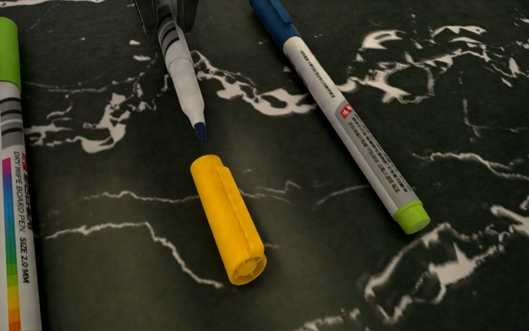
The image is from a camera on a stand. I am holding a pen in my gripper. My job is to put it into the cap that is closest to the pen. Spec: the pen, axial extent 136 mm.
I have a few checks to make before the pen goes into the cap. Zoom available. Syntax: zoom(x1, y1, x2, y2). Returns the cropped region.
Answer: zoom(140, 70, 270, 200)
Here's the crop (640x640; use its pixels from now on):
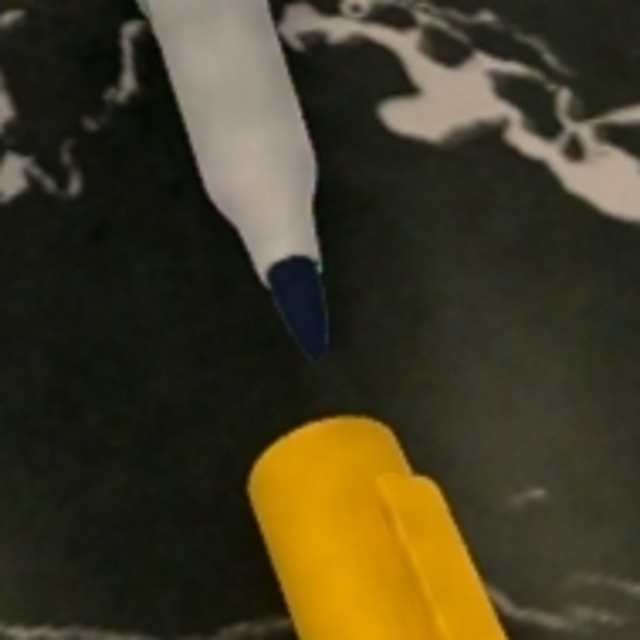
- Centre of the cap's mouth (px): (323, 468)
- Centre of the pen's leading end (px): (318, 356)
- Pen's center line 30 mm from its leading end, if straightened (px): (196, 67)
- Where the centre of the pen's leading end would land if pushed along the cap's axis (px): (329, 381)

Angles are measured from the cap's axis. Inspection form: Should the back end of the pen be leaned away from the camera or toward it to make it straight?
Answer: The back end should be leaned 2° away from the camera.

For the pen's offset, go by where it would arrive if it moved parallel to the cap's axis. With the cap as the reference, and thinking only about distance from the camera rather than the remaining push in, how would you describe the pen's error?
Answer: Closer to the camera than the target
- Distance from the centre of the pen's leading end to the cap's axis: 9.1 mm
